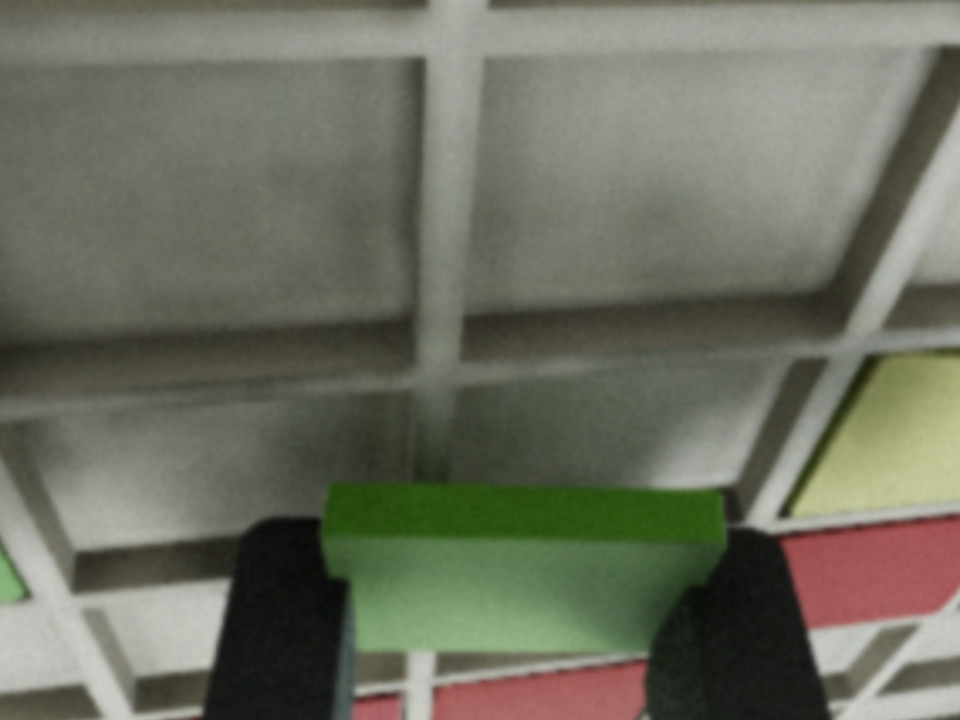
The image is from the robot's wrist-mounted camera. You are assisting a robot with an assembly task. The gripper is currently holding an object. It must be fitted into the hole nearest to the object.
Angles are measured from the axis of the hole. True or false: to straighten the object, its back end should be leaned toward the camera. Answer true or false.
true
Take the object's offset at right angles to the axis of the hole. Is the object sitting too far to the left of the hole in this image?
Yes
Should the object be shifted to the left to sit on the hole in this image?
No
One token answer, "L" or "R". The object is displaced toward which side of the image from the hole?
L
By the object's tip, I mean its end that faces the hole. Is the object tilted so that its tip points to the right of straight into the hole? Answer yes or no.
yes
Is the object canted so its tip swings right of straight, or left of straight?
Right
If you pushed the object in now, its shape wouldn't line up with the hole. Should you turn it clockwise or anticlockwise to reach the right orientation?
Turn it clockwise.
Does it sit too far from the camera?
No.
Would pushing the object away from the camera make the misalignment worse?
No
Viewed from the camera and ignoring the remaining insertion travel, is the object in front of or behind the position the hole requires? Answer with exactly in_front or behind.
in_front
